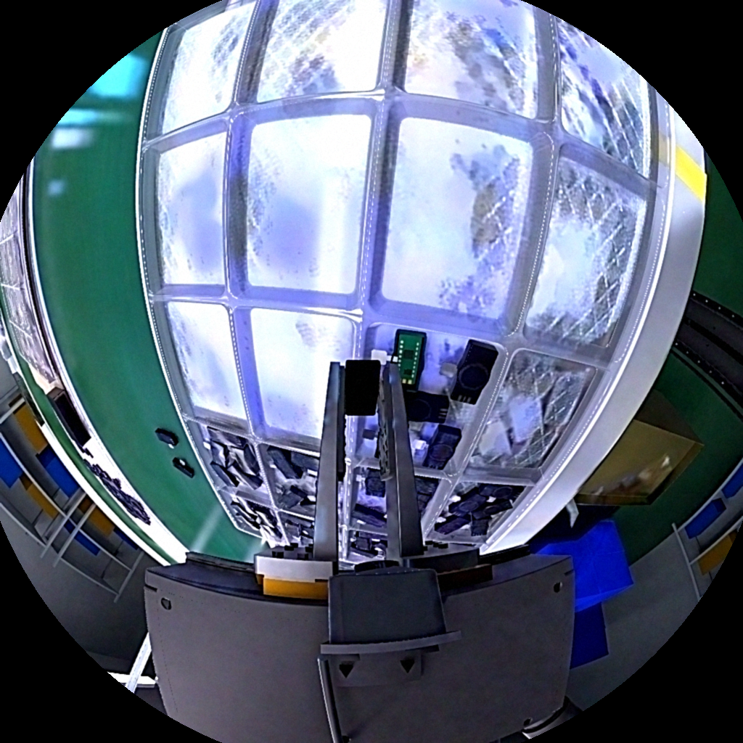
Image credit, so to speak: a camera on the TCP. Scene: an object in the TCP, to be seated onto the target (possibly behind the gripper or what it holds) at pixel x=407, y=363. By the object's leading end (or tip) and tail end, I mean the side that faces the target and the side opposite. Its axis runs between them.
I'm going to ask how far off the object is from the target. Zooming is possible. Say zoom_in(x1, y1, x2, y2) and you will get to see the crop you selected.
zoom_in(270, 280, 440, 450)
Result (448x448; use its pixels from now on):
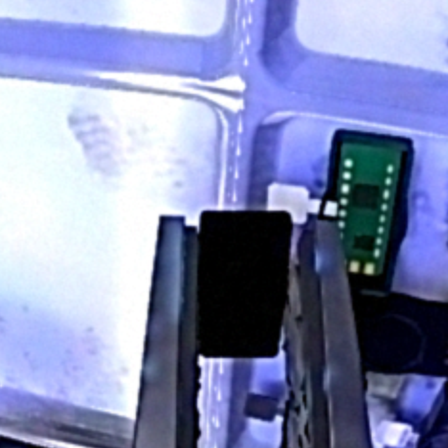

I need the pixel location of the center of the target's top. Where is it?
[362, 221]

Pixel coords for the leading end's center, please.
[241, 286]

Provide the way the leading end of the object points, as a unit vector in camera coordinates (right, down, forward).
[-0.06, -0.63, 0.77]

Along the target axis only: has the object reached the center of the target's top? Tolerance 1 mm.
No

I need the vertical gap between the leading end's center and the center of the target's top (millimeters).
17

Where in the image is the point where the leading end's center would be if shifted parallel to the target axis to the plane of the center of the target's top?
[258, 237]

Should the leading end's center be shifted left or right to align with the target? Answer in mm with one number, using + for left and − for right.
-19

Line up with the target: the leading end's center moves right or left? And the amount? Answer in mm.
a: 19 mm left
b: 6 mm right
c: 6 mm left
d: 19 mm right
d

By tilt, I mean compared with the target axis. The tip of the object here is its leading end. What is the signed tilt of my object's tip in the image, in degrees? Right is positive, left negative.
-14°

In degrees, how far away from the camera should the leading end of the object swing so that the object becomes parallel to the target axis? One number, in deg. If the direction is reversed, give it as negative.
6

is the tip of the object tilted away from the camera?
no

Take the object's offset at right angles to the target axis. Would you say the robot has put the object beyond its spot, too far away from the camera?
Yes

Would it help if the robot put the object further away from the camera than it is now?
No

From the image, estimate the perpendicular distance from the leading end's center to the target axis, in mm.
21
